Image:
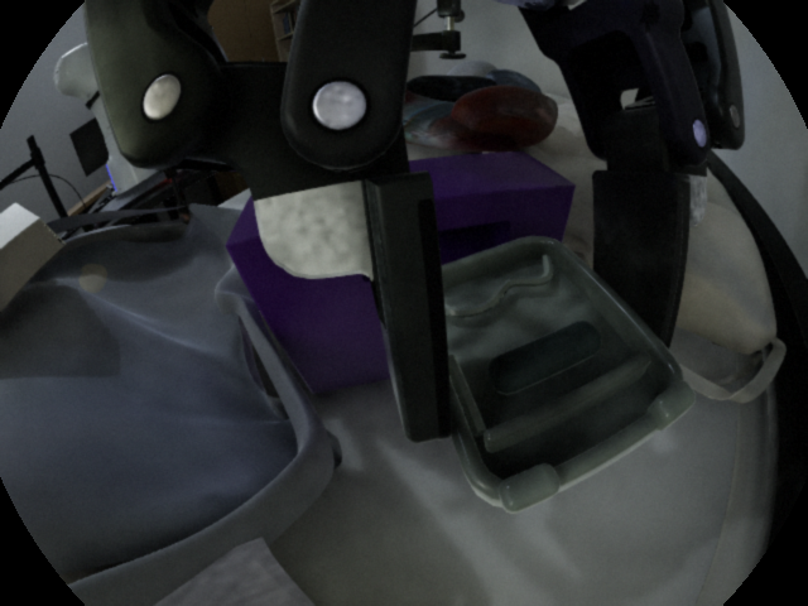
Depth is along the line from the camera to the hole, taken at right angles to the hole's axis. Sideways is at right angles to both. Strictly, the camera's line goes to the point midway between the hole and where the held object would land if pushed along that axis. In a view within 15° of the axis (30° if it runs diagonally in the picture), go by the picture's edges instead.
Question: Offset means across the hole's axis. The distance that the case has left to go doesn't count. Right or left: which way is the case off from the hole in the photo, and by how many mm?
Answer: Right, 6.9 mm
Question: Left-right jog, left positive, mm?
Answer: 6.9 mm
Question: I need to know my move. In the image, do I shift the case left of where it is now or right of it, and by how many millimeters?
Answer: Left of it, 6.9 mm
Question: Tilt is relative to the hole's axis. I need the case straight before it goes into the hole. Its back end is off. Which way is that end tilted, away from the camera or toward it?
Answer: Toward the camera.
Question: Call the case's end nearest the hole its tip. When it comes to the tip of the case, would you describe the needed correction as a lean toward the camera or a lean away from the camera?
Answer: Toward
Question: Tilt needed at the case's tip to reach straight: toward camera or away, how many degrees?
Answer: Toward, 4°
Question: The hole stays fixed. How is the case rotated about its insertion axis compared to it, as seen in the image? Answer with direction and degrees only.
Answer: counterclockwise 11 degrees
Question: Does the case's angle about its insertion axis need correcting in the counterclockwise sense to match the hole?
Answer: No.
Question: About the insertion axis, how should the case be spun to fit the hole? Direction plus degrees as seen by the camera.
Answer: CW 11°
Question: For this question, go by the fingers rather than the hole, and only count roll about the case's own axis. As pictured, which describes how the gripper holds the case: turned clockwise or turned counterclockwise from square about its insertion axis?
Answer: It's held turned counterclockwise from square.
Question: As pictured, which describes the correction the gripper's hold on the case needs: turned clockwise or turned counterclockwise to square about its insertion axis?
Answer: It needs to be turned clockwise.
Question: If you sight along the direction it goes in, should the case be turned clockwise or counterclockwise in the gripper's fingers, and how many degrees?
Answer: Clockwise, 11 degrees
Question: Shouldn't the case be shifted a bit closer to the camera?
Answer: Yes
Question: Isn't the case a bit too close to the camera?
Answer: No
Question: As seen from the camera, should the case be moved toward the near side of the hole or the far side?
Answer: near
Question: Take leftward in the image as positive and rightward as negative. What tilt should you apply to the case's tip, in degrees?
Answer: -2°
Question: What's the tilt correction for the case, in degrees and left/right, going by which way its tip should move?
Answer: 2° right
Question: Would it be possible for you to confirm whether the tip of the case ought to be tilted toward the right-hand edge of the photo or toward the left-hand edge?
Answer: It ought to be tilted toward the right-hand edge.
